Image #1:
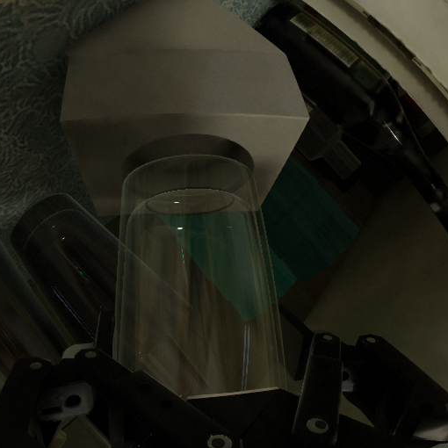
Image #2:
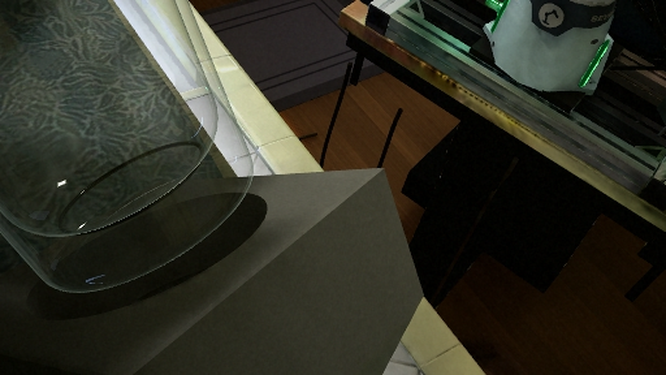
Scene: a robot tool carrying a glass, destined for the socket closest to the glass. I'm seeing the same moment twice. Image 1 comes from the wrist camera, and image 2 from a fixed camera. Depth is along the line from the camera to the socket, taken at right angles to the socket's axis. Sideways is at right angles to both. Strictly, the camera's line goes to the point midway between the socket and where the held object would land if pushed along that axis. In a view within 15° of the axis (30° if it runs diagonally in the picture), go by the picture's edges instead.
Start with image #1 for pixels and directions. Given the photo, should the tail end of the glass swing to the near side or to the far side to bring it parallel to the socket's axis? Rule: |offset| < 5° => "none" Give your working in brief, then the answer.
If it were straight, the glass would be seen about 60° from end-on
It's seen about 69° from end-on
Its tail end leans 69 - 60 = 9° to the far side, so its leading end points to the near side
Answer: near side

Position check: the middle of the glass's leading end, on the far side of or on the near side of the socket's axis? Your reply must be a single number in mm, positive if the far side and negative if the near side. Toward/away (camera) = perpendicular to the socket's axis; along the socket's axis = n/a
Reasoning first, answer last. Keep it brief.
Image #1: leading end at (187, 178), socket at (187, 174)
Image #2: leading end at (154, 222), socket at (149, 248)
Let g be the gap along the axis, d the offset away from image #1's camera, and s the offset to the right in image #1
s ≈ 0.1 mm
In image #1 it looks 2.0 mm out along the axis: 0.86 g + 0.51 d = 2.0
In image #2 it looks 4.0 mm across the axis (right is positive): -0.79 d + 0.61 s = 4.0
Solving: g = 5.3 mm, d = -5.0 mm
Answer: -5.0
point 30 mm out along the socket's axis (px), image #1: (191, 229)
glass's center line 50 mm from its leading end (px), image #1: (195, 282)
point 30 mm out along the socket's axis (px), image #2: (104, 147)
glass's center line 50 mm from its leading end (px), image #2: (54, 60)
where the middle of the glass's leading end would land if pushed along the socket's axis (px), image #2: (161, 239)
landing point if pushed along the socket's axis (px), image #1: (187, 169)

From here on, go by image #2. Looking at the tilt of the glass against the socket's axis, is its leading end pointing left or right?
right
